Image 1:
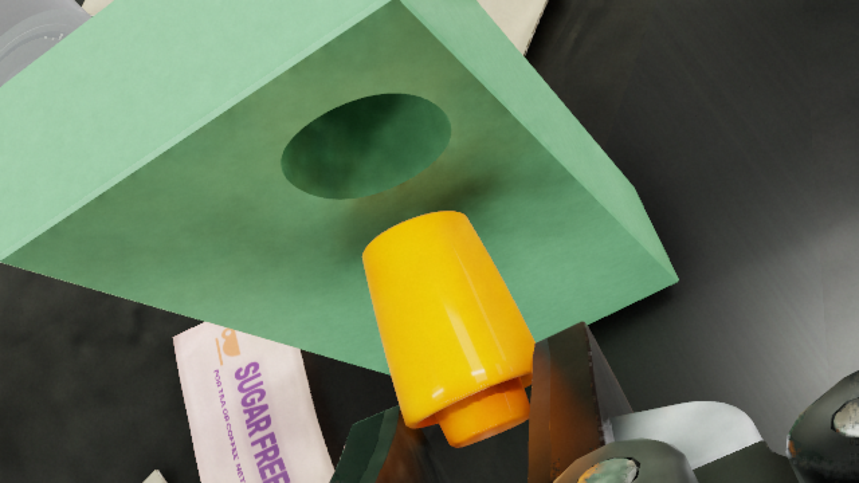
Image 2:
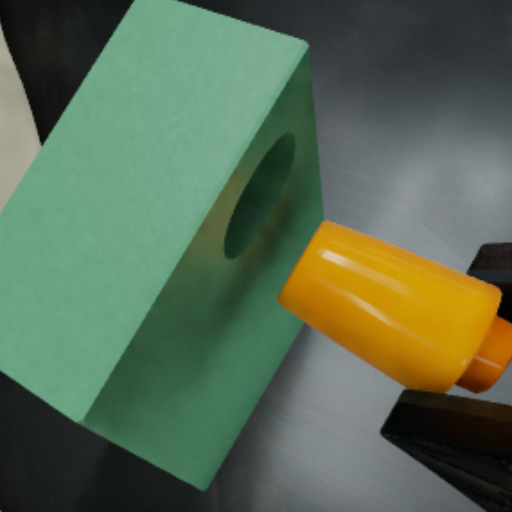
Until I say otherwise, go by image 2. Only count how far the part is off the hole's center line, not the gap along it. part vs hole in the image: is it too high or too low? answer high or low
low

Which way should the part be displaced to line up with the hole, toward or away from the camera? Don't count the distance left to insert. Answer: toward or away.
toward

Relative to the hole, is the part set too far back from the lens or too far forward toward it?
Too far back from the lens, 12 mm.

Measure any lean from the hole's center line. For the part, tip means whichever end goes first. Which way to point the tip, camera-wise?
Away from the camera.

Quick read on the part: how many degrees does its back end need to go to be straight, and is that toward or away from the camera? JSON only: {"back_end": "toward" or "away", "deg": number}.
{"back_end": "toward", "deg": 8}

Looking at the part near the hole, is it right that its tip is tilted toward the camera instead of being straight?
Yes

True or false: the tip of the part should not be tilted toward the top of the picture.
True

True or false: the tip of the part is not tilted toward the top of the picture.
False

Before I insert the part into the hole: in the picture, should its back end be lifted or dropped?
Lifted
